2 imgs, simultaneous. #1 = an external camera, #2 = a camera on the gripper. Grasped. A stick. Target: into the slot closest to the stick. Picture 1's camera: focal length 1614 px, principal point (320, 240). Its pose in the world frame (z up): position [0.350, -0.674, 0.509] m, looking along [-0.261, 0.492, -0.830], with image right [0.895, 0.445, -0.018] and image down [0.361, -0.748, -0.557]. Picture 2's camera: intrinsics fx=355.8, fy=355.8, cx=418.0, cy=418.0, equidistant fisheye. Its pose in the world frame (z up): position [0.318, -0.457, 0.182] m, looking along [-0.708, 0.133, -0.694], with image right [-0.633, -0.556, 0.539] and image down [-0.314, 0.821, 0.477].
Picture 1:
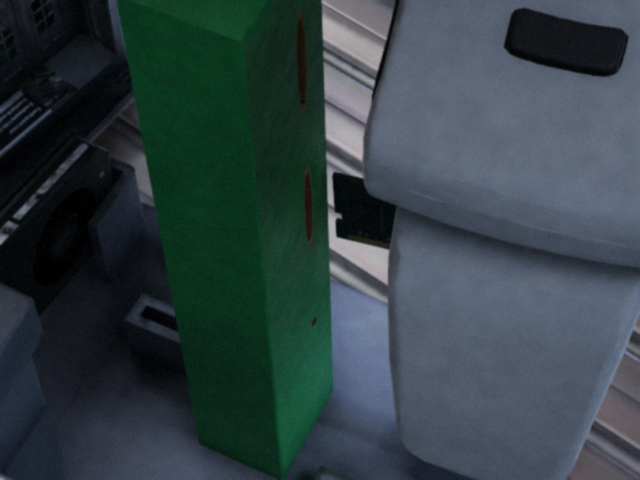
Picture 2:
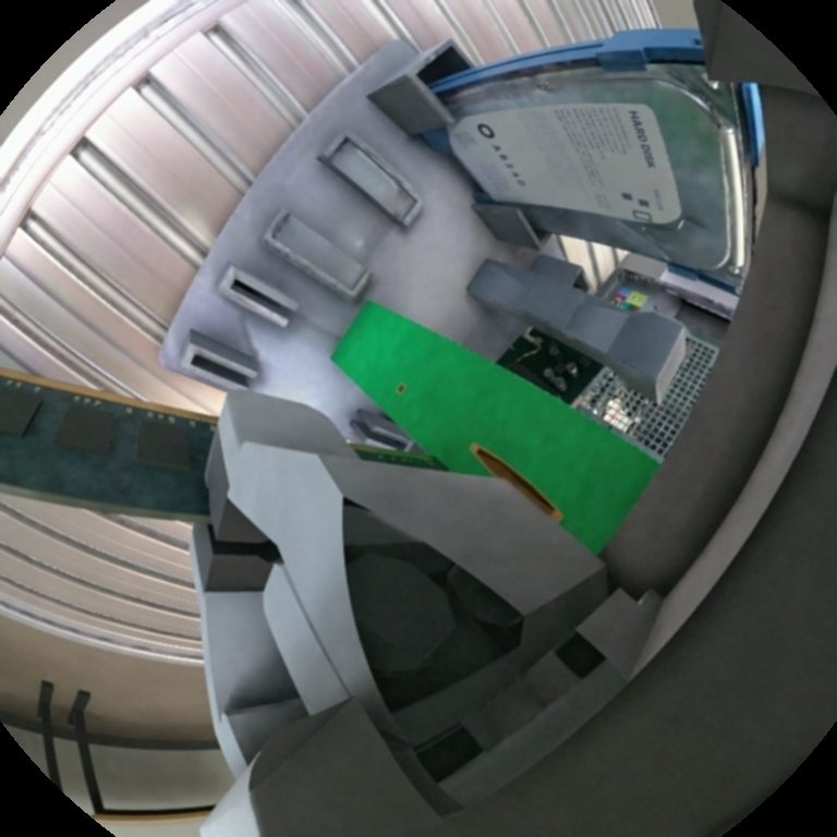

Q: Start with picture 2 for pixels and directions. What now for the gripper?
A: Swing the stick's rear end 8° toward the top of the picture, pivoting on its leading end. Shift the stick 6 mm toward the top of the picture and 13 mm toward the viewer. Then push it straight in.
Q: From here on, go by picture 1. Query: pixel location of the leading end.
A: (334, 205)
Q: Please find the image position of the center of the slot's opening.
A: (308, 207)
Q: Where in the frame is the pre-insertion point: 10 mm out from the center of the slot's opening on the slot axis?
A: (340, 220)
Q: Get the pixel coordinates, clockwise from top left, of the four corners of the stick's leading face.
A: (333, 172), (337, 232), (336, 236), (331, 176)
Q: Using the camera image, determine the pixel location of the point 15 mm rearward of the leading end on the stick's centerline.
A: (384, 217)
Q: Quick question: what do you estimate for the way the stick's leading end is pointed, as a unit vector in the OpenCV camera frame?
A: [-0.95, -0.24, 0.22]
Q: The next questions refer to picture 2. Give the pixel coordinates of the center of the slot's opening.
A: (512, 479)
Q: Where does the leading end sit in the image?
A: (464, 485)
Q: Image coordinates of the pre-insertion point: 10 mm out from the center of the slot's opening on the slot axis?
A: (497, 473)
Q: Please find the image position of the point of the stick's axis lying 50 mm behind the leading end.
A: (320, 473)
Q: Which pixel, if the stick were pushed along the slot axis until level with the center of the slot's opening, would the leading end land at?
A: (469, 487)
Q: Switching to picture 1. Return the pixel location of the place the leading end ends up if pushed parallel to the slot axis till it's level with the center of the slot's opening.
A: (325, 201)
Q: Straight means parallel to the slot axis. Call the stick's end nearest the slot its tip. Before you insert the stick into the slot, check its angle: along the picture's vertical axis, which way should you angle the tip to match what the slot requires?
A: Up
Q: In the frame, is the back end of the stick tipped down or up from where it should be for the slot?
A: up
